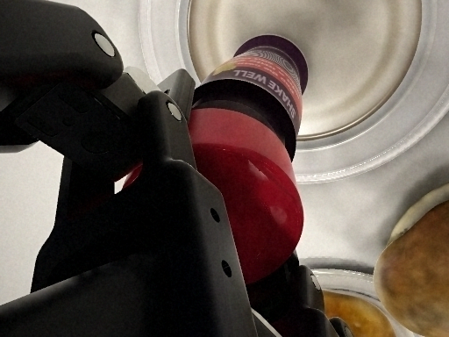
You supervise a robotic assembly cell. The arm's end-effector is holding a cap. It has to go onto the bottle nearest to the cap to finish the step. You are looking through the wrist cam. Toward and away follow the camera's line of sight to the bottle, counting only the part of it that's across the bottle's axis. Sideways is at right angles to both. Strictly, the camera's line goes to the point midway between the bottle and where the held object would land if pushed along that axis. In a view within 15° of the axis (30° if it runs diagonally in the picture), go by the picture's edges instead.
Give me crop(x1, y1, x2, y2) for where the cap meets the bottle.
crop(80, 50, 320, 290)
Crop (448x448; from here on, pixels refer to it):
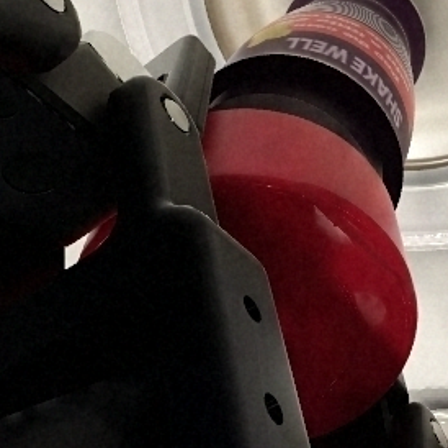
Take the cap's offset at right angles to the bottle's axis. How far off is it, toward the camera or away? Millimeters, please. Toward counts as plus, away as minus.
+4.3 mm
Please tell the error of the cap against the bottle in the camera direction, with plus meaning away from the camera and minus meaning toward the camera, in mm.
-4.3 mm
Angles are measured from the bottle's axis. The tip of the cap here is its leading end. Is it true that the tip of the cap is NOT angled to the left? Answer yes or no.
no
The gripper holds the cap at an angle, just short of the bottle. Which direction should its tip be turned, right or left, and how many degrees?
Right, 13 degrees
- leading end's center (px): x=247, y=247
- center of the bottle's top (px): x=271, y=194
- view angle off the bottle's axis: 31°
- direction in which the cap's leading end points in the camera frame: [0.01, -0.52, 0.85]
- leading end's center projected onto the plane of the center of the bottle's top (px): x=283, y=179
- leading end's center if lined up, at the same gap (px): x=234, y=263
